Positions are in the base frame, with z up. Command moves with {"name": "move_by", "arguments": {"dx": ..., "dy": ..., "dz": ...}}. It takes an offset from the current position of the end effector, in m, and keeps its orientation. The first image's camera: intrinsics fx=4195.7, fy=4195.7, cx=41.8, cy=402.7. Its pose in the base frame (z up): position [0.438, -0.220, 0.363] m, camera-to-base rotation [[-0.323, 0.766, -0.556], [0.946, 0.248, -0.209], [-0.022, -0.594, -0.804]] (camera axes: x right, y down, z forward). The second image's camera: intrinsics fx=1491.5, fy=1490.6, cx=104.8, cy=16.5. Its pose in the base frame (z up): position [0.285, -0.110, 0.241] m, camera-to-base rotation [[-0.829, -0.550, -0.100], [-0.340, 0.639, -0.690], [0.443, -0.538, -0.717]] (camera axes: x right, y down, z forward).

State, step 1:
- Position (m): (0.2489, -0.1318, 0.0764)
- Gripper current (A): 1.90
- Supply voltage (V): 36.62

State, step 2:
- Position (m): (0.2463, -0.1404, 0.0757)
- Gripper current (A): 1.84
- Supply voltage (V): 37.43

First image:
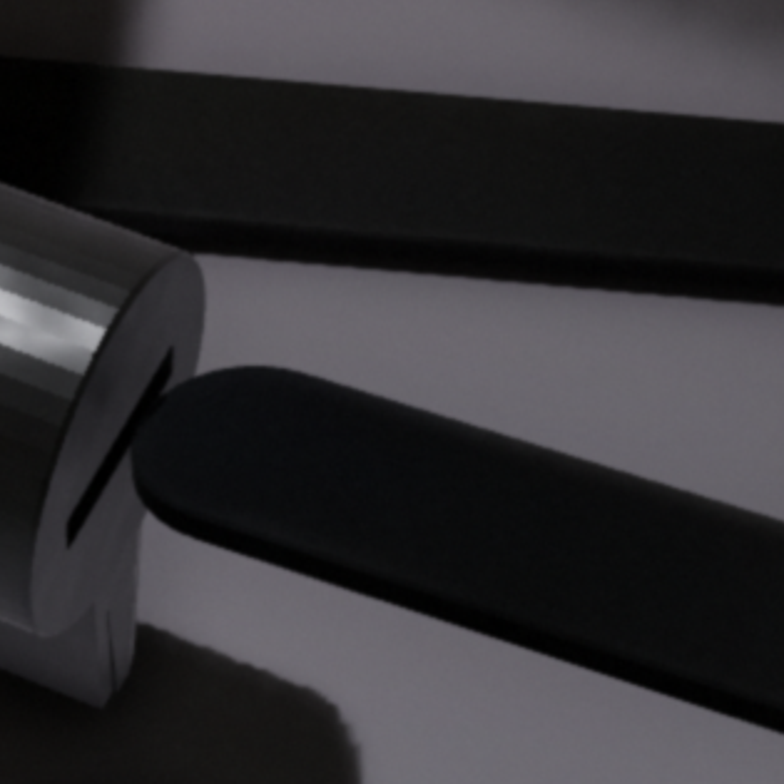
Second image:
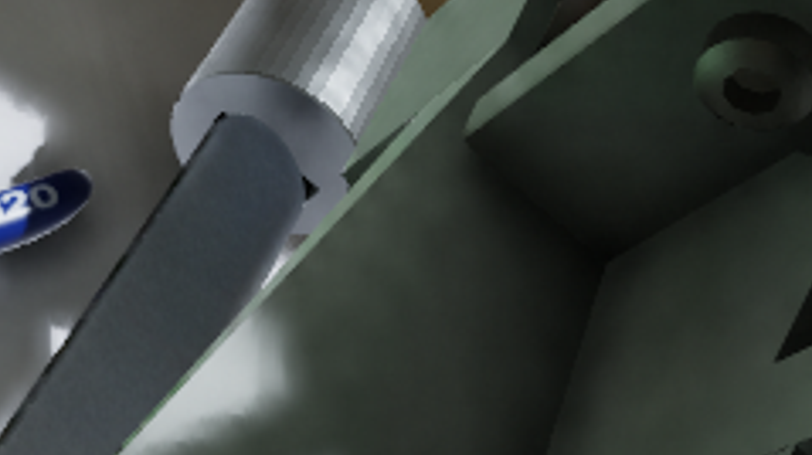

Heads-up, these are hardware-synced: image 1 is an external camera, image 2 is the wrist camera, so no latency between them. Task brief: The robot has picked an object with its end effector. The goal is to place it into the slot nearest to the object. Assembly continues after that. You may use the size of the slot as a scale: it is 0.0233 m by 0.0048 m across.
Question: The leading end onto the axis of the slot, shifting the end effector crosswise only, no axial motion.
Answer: {"name": "move_by", "arguments": {"dx": -0.0018, "dy": 0.0002, "dz": -0.0084}}

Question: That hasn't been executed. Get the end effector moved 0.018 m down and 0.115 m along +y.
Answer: {"name": "move_by", "arguments": {"dx": 0.0000, "dy": 0.1150, "dz": -0.0180}}

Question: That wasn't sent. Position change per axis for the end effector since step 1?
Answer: (-0.0026, -0.0086, -0.0007)
